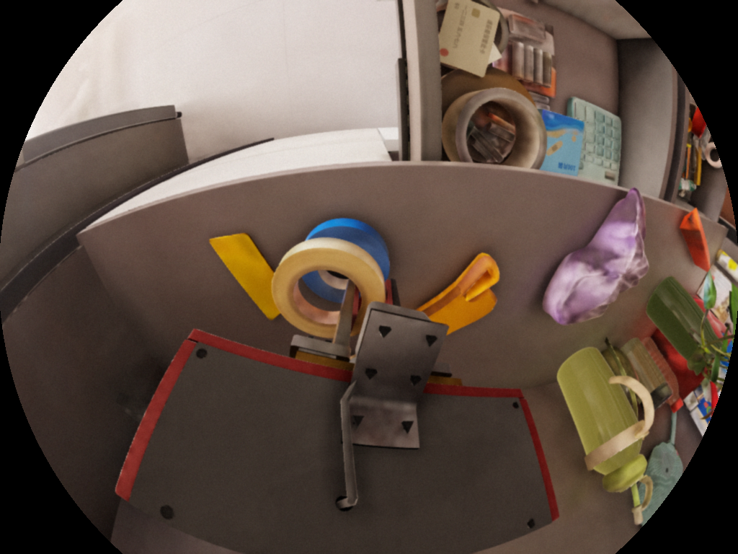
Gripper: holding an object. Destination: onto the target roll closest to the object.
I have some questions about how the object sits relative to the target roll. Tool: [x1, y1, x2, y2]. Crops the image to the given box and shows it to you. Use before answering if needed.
[260, 140, 460, 340]
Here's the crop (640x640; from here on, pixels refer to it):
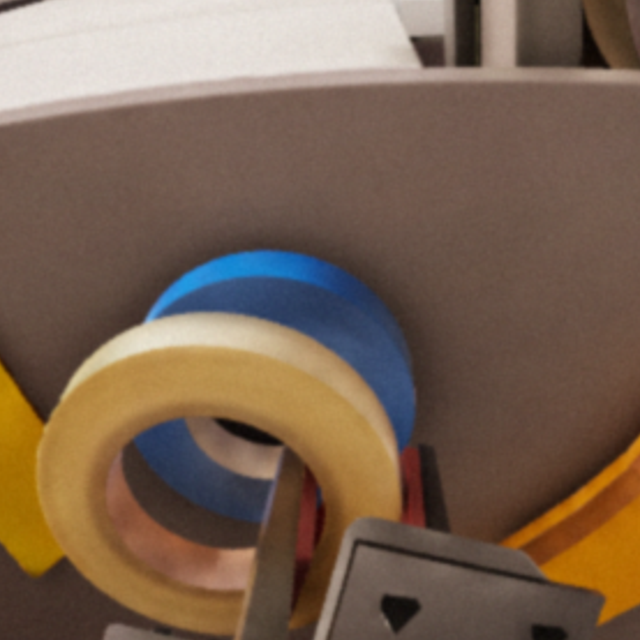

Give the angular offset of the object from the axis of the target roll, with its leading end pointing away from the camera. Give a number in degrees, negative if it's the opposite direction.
1

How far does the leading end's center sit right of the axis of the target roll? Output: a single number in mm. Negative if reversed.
-6.9

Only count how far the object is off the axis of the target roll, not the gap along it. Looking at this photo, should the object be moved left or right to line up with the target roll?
It should be moved right.

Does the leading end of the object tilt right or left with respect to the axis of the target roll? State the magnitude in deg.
0°

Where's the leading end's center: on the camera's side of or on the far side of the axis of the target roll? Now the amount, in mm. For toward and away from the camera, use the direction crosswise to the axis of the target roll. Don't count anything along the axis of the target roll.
camera's side, 3.8 mm

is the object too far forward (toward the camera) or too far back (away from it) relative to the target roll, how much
too far forward, 3.8 mm

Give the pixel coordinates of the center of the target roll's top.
(266, 412)

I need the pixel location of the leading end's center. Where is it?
(223, 470)

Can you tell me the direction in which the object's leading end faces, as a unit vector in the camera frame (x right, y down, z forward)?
[0.02, -0.57, 0.82]

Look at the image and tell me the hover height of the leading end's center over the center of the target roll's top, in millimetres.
30.3 mm

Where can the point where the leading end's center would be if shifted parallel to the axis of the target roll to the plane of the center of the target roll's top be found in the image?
(241, 393)
